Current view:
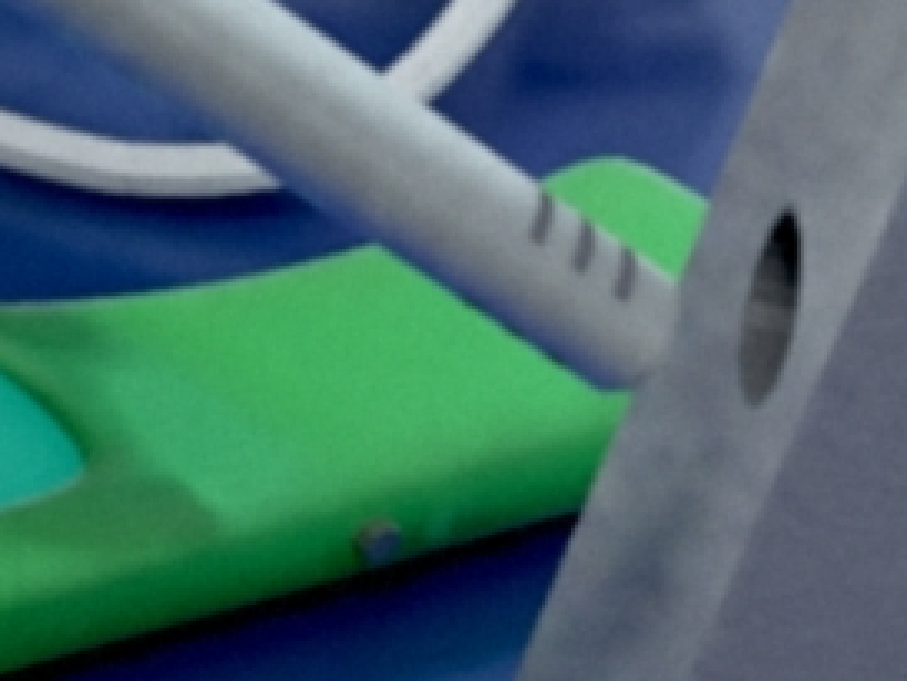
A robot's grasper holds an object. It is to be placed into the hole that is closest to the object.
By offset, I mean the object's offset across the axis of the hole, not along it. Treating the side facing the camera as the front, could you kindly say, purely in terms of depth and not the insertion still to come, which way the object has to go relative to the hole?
Toward the back
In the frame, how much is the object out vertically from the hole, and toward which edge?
3.1 mm, toward the bottom edge
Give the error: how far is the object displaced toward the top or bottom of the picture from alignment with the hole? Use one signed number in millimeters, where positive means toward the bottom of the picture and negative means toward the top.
+3.1 mm
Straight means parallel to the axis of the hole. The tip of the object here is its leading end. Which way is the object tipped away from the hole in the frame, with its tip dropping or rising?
dropping
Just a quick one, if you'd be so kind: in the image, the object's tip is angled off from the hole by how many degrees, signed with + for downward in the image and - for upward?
+20°
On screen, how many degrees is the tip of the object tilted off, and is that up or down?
20°, down
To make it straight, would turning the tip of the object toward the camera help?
Yes
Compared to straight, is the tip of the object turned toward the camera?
No
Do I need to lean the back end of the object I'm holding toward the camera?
No.
